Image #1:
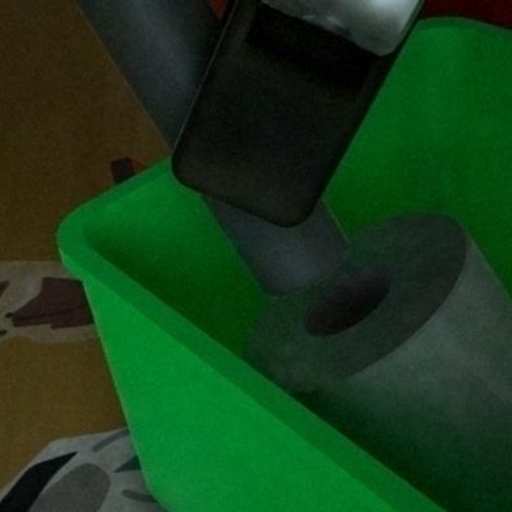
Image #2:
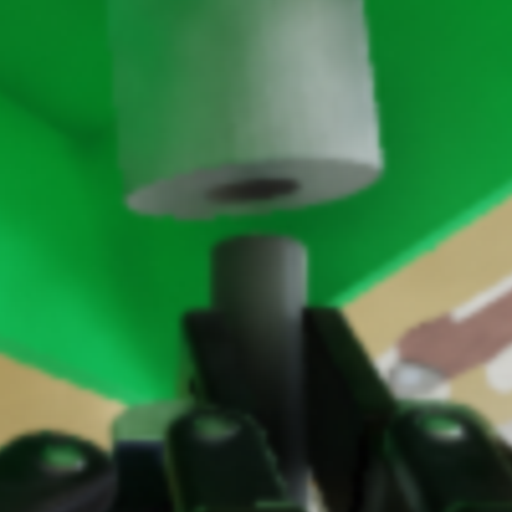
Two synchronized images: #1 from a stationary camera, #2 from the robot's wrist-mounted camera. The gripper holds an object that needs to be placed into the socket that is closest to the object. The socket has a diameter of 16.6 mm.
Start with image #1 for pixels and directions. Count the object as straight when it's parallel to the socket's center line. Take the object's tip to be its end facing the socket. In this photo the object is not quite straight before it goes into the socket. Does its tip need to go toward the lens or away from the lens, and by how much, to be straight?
Away from the lens, 5°
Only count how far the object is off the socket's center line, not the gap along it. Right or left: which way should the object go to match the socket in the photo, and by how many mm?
Right, 2 mm
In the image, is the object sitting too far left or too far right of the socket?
Left
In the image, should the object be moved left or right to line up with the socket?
Right
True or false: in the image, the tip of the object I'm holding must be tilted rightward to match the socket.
True
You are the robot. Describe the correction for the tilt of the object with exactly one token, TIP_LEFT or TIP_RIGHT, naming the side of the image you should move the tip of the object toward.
TIP_RIGHT
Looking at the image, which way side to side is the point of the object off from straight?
Left
